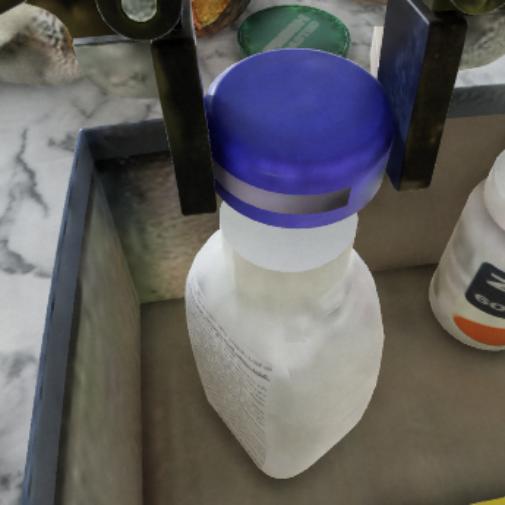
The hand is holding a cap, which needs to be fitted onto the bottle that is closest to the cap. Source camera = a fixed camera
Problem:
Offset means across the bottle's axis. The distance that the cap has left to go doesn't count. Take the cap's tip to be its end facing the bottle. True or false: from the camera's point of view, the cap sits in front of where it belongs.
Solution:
True
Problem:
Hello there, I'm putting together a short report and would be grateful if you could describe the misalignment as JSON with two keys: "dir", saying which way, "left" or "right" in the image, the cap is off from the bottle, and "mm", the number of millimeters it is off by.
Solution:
{"dir": "right", "mm": 0.9}
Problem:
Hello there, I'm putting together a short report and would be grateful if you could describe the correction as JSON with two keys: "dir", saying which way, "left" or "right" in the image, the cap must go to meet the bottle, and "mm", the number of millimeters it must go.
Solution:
{"dir": "left", "mm": 0.9}
